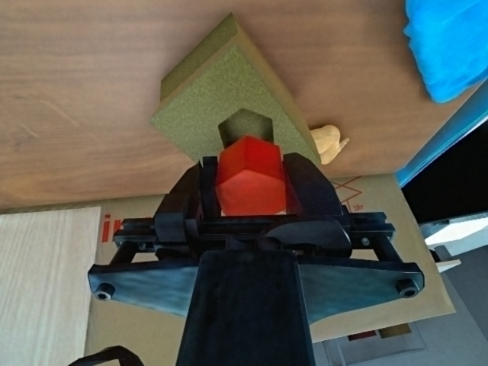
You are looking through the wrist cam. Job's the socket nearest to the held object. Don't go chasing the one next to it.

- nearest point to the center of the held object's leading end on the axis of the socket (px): (245, 160)
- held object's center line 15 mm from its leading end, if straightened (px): (251, 181)
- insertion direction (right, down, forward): [0.03, -0.67, 0.75]
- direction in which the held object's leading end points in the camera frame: [0.02, -0.68, 0.74]
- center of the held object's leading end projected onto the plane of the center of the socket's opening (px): (251, 138)
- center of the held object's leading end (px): (251, 162)
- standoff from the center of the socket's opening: 24.4 mm
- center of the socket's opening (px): (246, 135)

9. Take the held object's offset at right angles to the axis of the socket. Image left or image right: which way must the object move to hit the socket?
Image left

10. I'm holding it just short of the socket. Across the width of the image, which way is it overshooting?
To the right.

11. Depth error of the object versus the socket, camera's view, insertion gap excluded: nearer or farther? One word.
farther

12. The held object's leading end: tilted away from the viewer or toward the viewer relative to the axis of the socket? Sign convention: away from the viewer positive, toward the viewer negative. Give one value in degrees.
-0.8
